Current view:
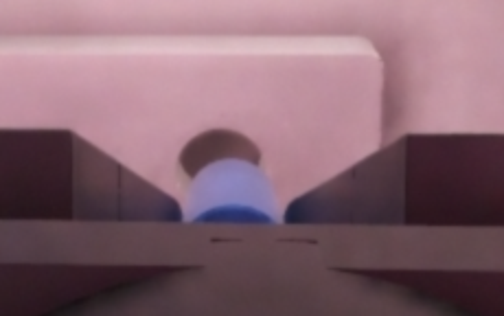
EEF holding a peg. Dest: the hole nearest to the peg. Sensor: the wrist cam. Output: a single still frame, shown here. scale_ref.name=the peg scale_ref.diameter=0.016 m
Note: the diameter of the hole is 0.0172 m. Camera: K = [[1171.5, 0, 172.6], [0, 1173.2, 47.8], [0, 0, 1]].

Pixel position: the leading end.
(231, 203)
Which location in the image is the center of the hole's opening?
(220, 172)
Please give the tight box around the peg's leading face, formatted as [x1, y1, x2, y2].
[186, 158, 276, 248]
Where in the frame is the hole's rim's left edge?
(175, 174)
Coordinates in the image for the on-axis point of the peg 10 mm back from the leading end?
(231, 213)
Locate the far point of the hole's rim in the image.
(222, 214)
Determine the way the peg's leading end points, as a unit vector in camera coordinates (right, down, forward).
[0.04, -0.03, 1.00]
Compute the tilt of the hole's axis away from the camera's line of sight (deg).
20
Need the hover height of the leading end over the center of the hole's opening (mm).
20
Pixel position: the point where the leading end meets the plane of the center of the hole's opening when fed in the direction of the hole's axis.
(229, 164)
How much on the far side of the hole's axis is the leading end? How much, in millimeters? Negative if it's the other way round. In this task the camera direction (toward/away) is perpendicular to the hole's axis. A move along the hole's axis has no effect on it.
-1
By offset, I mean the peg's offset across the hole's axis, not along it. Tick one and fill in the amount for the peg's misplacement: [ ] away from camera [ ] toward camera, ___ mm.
Toward camera, 1 mm
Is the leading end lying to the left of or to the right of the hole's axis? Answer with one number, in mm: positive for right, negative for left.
2
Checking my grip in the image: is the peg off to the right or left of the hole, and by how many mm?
Right, 2 mm
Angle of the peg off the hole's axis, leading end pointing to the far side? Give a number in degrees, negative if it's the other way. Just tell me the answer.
12
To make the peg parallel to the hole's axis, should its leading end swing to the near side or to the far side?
Near side
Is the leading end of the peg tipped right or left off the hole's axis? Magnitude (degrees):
0°
